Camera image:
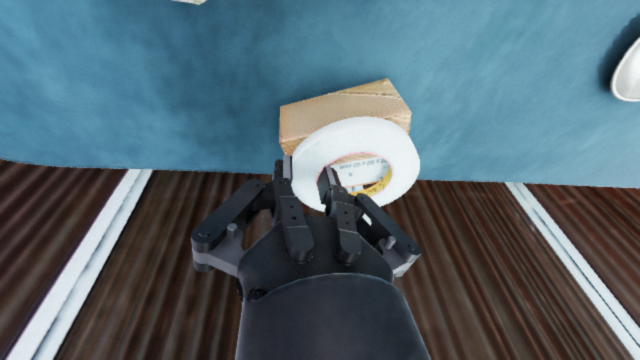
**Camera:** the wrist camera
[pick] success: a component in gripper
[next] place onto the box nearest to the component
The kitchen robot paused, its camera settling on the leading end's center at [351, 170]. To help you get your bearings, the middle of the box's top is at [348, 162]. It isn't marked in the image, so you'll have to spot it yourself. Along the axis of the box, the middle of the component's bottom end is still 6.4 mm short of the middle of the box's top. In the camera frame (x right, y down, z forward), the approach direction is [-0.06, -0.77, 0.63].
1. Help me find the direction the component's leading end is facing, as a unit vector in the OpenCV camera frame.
[-0.04, -0.79, 0.61]

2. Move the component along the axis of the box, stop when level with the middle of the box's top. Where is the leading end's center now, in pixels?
[350, 166]

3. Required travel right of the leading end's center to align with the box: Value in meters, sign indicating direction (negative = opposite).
-0.0014

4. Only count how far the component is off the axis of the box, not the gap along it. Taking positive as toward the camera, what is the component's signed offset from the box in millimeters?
-6.2 mm

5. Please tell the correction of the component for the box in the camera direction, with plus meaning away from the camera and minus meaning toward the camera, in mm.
-6.2 mm

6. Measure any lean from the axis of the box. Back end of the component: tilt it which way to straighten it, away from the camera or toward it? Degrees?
Toward the camera, 2°

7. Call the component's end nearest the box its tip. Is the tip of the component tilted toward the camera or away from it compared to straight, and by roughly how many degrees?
Toward the camera, 2°
